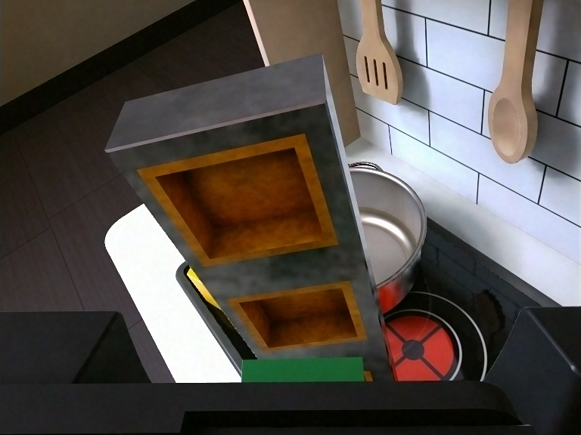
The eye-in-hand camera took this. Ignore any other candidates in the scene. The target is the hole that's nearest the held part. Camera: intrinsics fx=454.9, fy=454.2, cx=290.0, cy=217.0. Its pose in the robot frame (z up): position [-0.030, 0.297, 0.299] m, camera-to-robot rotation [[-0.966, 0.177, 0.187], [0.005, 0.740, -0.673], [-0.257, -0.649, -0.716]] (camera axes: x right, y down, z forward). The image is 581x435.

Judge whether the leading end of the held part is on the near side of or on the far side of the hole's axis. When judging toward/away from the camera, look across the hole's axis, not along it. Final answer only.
Near side
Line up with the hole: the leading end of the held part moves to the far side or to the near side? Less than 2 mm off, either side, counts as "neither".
Far side
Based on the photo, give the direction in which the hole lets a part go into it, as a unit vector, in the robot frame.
[0.00, -1.00, 0.00]
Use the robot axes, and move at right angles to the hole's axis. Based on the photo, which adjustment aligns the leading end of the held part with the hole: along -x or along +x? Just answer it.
+x
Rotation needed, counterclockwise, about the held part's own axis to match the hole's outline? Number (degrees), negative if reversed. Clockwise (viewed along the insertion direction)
12.5
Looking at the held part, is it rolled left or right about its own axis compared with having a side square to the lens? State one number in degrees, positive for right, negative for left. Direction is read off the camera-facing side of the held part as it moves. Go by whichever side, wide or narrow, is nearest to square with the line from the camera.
-0.8
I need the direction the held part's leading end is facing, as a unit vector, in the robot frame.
[-0.03, -0.99, 0.13]
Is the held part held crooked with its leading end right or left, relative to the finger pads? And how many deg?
Unclear from this view: probably between 6.0 degrees left and 32.0 degrees right. I'd look again from closer, or from another side.
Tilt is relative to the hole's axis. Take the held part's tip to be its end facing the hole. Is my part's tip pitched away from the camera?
No.
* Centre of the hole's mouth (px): (301, 320)
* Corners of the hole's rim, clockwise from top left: (238, 302), (341, 287), (357, 336), (268, 348)
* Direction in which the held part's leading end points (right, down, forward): [-0.01, -0.82, 0.57]
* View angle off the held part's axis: 74.3 degrees
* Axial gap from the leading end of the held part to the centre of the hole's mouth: 26.5 mm
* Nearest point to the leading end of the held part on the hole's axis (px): (302, 385)
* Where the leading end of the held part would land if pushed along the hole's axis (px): (301, 308)
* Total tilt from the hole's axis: 7.4 degrees
